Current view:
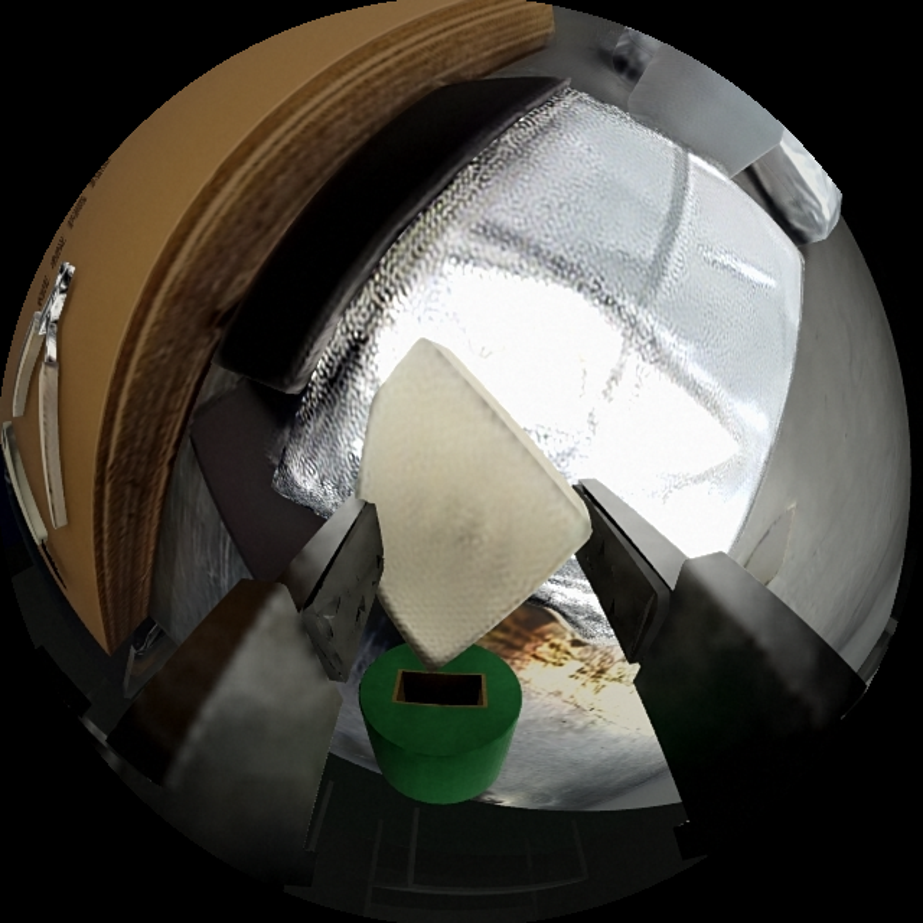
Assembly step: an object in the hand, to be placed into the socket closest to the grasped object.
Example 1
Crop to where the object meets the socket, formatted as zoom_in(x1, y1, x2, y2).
zoom_in(120, 270, 620, 770)
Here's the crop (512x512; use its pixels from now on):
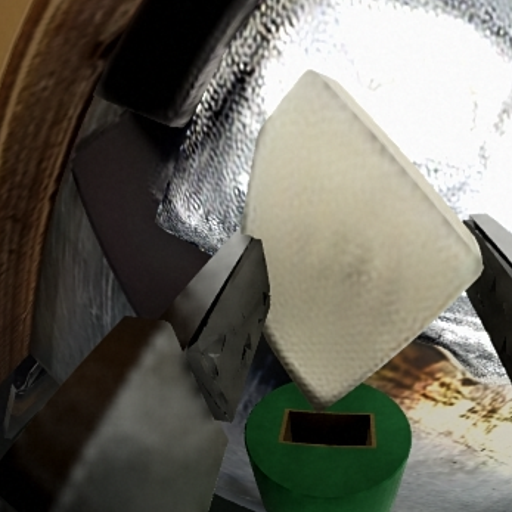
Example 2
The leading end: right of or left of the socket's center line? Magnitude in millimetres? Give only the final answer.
left, 0.5 mm
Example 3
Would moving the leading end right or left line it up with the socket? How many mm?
right, 0.5 mm
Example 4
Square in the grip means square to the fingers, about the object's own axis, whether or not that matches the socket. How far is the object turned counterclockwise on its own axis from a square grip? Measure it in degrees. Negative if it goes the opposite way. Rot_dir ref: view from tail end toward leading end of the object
-18.4
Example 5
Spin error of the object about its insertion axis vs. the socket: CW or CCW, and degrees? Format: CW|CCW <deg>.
CW 18.8
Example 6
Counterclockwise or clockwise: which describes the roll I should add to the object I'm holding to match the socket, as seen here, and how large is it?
Counterclockwise, 18.8°.
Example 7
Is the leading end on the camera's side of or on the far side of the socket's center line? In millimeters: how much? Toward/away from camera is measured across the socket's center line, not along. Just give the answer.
camera's side, 0.2 mm
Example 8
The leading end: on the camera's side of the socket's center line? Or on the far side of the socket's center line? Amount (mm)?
camera's side, 0.2 mm
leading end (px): (326, 398)
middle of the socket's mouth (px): (328, 428)
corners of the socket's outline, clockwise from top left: (288, 410), (369, 414), (372, 446), (282, 441)
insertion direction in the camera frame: [-0.04, 0.98, 0.19]
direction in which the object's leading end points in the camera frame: [-0.04, 0.98, 0.18]
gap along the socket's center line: 13.4 mm
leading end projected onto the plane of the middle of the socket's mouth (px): (326, 429)
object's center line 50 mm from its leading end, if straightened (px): (329, 213)
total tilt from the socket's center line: 0.2 deg
